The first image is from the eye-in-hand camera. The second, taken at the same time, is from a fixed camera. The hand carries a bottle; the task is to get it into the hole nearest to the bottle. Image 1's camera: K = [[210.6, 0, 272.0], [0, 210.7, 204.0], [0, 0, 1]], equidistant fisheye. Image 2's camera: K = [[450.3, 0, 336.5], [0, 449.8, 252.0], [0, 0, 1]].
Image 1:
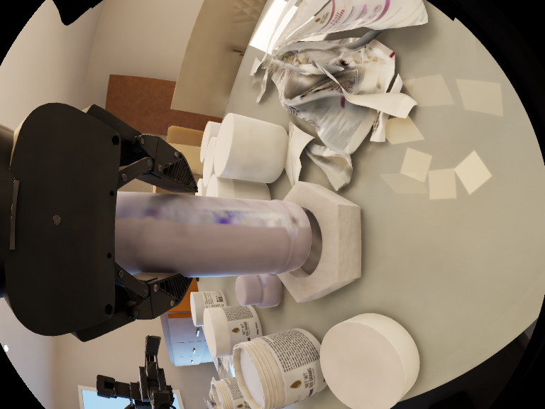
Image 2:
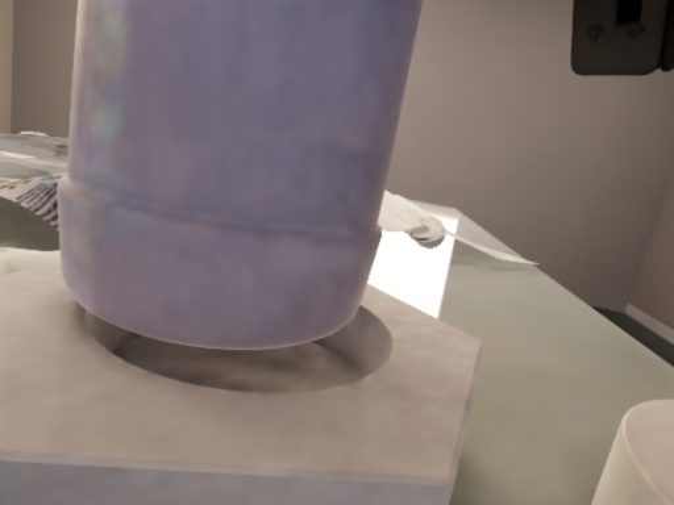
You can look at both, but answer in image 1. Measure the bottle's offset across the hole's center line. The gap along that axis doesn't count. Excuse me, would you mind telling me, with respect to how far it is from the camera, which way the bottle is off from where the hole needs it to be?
Too far from the camera
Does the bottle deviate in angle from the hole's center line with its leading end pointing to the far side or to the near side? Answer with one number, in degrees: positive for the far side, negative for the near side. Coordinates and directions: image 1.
0
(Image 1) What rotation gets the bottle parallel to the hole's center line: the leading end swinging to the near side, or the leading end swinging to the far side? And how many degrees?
0°
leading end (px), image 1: (292, 236)
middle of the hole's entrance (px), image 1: (297, 242)
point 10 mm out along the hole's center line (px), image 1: (290, 242)
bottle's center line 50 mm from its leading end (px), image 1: (249, 237)
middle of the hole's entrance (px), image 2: (250, 313)
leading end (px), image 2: (221, 294)
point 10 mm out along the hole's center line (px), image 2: (255, 277)
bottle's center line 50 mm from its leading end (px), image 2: (248, 99)
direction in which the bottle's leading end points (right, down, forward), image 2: [-0.19, 0.96, 0.22]
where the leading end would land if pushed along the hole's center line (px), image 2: (220, 305)
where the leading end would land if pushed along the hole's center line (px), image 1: (294, 236)
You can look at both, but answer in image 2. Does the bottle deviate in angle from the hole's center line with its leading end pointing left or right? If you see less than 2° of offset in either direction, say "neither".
neither
